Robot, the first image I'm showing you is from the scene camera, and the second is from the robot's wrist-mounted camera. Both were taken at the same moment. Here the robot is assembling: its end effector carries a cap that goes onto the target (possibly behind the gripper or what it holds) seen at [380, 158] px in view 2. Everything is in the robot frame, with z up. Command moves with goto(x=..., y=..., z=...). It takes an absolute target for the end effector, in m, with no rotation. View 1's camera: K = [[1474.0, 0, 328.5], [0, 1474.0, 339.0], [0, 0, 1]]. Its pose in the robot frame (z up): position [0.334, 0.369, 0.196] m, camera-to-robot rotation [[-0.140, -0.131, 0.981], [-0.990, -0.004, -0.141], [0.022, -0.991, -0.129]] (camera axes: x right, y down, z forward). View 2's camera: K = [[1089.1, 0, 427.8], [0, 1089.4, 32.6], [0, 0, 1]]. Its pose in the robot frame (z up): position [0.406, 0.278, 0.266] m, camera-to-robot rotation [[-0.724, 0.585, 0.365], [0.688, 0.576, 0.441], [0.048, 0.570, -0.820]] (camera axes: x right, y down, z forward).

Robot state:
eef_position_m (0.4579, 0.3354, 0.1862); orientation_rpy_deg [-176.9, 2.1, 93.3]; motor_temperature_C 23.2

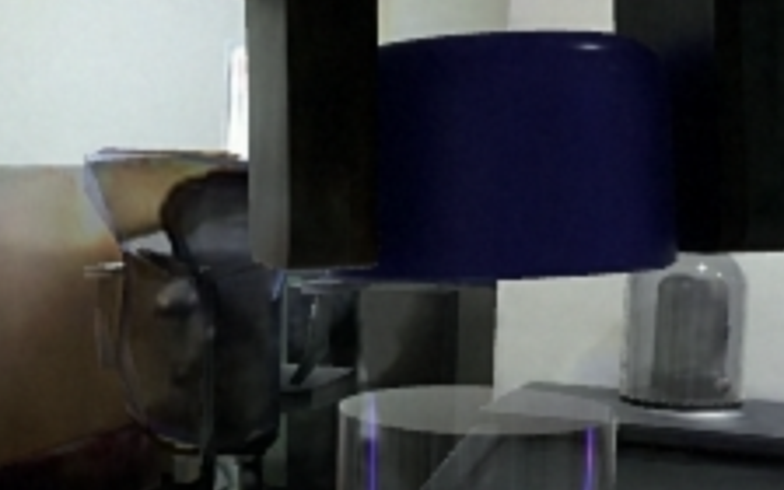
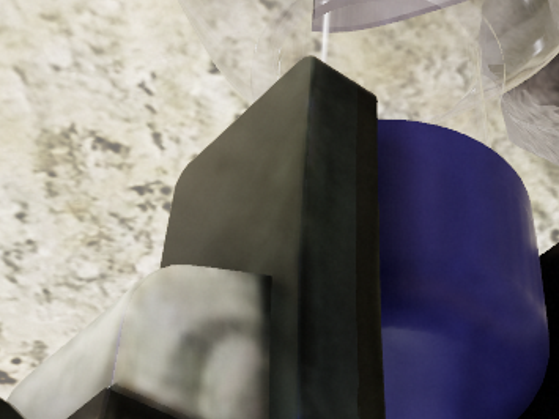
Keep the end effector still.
goto(x=0.4579, y=0.3354, z=0.1862)
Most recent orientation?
[-176.9, 2.1, 93.3]
